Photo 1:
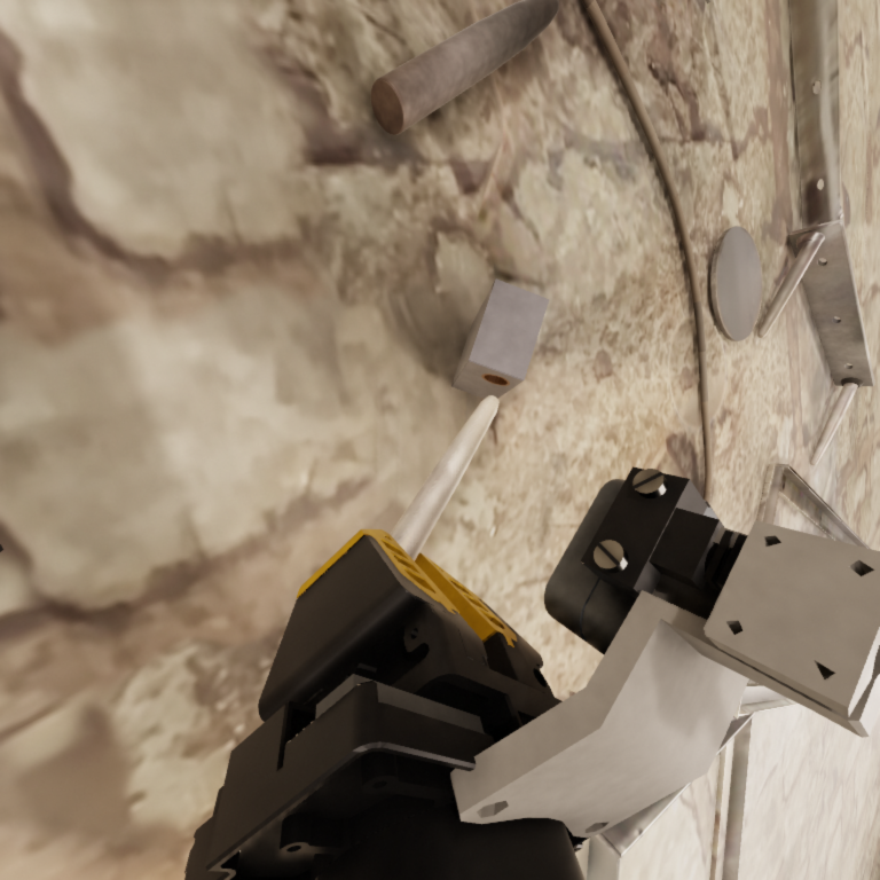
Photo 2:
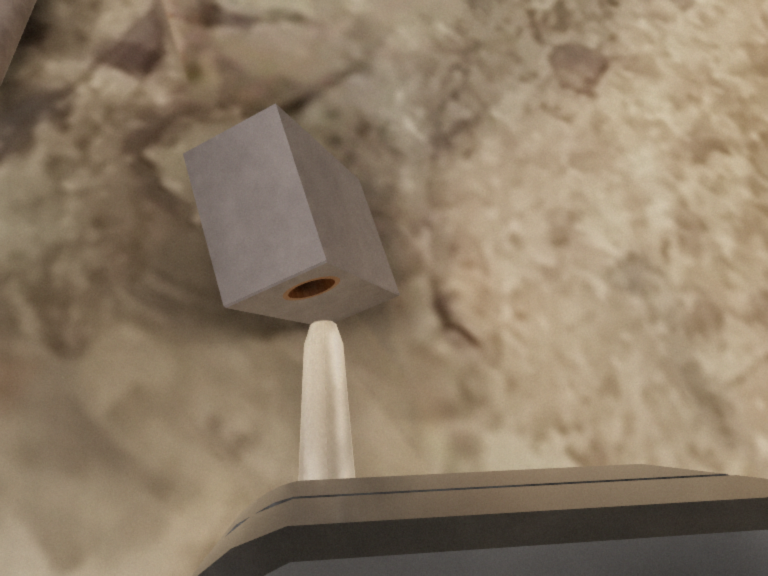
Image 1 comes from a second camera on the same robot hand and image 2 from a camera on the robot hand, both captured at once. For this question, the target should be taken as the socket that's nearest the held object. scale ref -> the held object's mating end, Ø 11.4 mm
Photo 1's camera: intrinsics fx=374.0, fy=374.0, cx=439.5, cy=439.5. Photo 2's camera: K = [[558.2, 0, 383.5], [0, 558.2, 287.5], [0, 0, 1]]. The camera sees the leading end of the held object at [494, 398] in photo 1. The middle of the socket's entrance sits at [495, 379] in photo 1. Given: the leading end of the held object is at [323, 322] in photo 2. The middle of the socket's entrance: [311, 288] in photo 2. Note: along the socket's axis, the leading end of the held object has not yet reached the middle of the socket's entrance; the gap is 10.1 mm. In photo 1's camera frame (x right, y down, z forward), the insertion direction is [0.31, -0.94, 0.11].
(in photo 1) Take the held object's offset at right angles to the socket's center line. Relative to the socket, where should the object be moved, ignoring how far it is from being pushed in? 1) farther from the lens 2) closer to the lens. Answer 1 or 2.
1
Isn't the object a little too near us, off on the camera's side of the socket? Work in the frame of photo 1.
Yes
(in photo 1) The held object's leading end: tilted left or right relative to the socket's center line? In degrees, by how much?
13.3 deg right
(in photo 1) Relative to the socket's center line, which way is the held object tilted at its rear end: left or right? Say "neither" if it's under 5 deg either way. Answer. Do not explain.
left
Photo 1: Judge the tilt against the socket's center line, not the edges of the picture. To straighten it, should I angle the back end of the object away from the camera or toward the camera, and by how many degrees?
Away from the camera, 8.8 degrees
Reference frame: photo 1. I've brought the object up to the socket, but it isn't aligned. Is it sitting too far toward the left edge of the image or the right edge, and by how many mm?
The right edge, 2.1 mm
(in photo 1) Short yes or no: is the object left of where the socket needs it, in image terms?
No
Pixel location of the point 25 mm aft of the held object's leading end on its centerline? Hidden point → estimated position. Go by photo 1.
[468, 439]
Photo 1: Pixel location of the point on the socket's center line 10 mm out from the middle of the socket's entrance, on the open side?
[489, 398]
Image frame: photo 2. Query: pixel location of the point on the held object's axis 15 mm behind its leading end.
[324, 385]
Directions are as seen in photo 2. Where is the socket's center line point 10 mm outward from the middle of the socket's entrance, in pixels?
[323, 325]
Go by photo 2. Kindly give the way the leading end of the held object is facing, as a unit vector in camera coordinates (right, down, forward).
[-0.05, -0.96, 0.28]
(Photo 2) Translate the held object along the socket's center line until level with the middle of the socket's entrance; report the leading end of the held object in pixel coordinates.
[311, 284]
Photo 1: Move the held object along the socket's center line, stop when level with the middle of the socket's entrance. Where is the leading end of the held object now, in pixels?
[500, 379]
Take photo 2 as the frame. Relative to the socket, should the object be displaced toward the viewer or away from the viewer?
Away from the viewer
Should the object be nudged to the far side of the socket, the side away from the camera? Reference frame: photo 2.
Yes
